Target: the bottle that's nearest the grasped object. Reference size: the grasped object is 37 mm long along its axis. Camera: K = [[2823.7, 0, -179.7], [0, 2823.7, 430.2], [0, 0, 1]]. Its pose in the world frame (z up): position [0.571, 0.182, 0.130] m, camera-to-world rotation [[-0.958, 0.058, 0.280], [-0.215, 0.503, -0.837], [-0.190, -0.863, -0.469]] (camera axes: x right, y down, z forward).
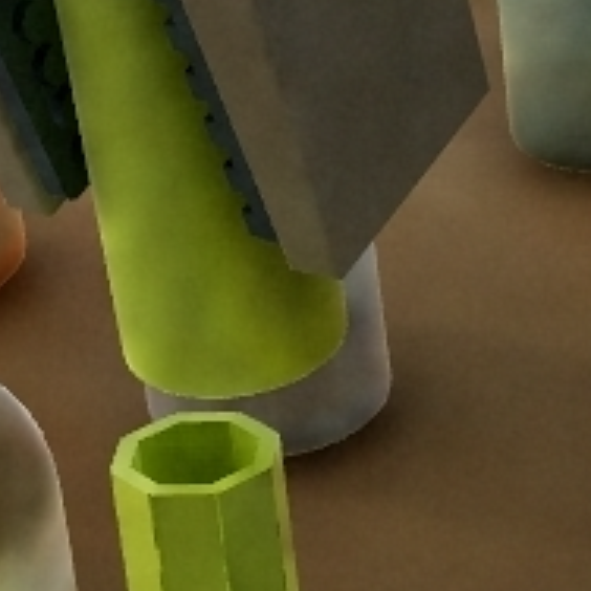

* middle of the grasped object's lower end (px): [236, 344]
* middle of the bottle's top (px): [194, 452]
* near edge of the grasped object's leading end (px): [245, 400]
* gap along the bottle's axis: 6.4 mm
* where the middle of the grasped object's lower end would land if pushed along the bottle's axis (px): [246, 418]
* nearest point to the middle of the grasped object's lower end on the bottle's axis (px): [183, 378]
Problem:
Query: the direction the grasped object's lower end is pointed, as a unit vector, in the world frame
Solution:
[-0.02, -0.03, -1.00]
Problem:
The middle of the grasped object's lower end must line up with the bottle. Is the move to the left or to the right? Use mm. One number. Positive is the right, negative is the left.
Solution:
-4.2
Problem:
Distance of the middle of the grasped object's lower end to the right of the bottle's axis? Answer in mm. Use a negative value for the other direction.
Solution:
4.2
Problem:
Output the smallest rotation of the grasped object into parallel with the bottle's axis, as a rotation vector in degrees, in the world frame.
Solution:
[2, -1, 0]
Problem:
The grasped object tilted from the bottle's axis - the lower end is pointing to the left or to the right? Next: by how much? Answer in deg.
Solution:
1.3° right
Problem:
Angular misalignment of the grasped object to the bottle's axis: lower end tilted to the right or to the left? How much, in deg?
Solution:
1.3° right
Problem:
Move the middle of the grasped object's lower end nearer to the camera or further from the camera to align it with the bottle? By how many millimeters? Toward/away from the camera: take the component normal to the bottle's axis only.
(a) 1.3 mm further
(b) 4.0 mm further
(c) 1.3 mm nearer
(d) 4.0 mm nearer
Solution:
d
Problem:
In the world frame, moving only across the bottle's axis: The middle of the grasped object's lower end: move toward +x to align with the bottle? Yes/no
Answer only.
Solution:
yes
